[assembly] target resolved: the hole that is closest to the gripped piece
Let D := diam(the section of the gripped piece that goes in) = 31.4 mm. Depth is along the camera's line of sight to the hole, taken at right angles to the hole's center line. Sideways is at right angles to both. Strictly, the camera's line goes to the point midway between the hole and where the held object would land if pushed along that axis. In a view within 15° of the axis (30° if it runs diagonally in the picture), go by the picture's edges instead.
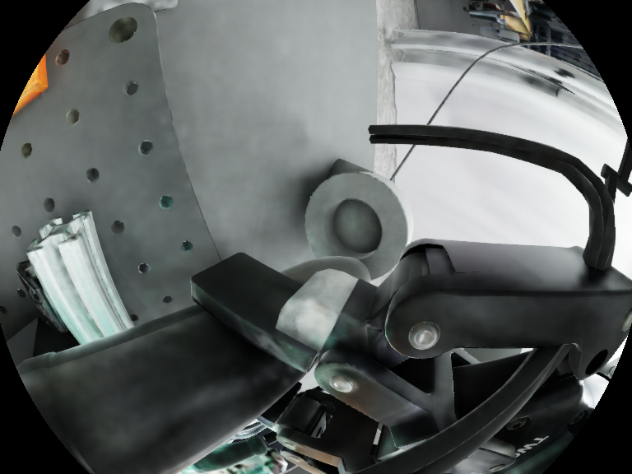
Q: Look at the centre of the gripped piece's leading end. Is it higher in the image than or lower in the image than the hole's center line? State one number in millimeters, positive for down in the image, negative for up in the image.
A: +21.8
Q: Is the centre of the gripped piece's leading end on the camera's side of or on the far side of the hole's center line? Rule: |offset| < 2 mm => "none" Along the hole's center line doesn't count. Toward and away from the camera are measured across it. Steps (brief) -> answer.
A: Leading end at (351,277), hole at (351,229)
Gap along the axis ≈ 6.0 mm
Pushed straight in, it lands at (355,273)
Its miss has a component of 23.9 px away from the camera
Scale that way ≈ 1.45 px/mm
Offset = 23.9 / 1.45 = 16.5 mm
So: far side
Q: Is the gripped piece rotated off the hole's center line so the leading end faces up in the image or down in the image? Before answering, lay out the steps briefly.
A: Leading end at (351,277)
50 mm back along its center line: (300,313)
If it were straight, that would be at (302,323)
The difference has a component of 10.2 px up in the image
At about 2.35 px/mm, that's 10.2 / 2.35 = 4.3 mm
Its rear end leans asin(4.3 / 50) = 5° that way, so its leading end points down in the image
So: down
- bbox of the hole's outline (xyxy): [324, 198, 381, 259]
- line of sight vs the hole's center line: 28°
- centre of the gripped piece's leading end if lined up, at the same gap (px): (347,232)
